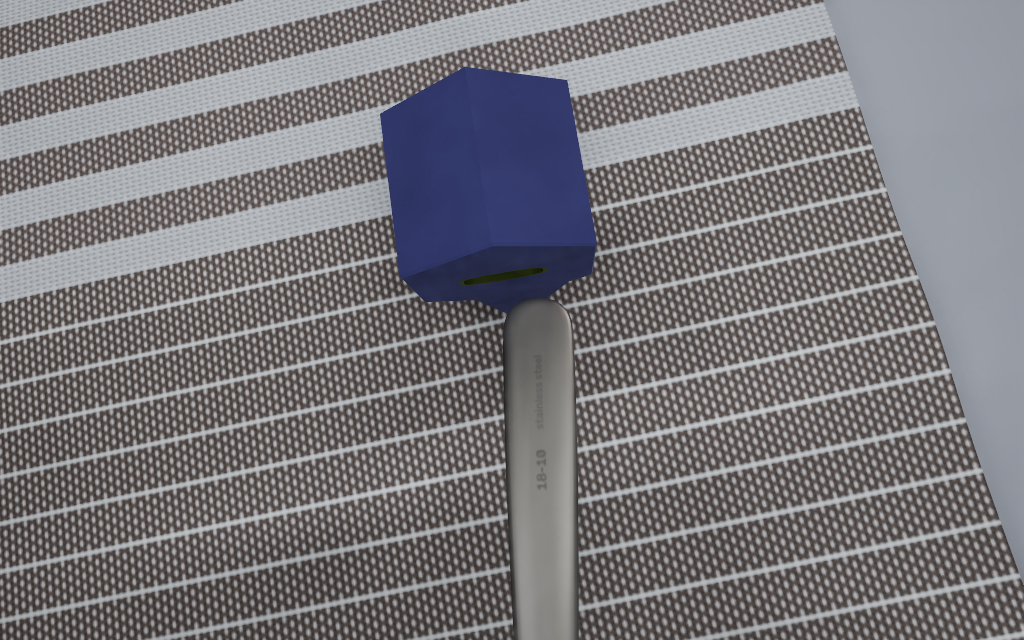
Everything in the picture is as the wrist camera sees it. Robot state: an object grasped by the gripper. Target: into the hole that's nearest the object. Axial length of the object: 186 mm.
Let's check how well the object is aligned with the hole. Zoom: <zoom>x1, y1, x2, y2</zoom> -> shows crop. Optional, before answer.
<zoom>350, 230, 750, 630</zoom>
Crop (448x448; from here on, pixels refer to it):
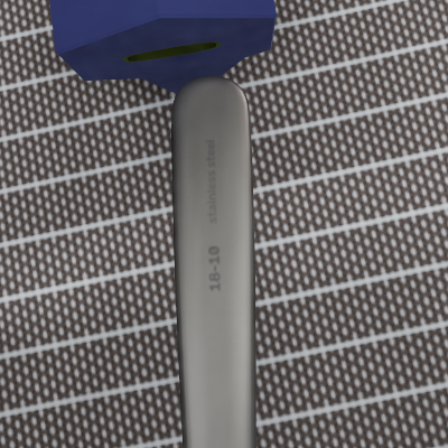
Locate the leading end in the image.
(209, 77)
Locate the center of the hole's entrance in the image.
(171, 52)
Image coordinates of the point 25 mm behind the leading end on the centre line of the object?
(213, 217)
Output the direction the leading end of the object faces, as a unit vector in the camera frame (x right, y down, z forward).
[-0.01, -0.90, 0.43]
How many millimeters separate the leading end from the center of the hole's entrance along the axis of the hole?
7.2 mm
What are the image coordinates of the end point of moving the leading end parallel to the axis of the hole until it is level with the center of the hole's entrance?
(203, 37)
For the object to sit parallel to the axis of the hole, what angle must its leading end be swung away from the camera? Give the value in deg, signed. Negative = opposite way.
-14
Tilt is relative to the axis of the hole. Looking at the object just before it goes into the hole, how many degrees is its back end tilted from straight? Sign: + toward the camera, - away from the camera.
+14°
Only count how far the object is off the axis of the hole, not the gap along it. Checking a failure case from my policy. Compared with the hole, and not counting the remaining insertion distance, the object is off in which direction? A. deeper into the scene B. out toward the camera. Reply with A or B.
B
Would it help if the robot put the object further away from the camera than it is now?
Yes
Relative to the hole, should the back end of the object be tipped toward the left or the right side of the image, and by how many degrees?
Toward the right side, 7 degrees
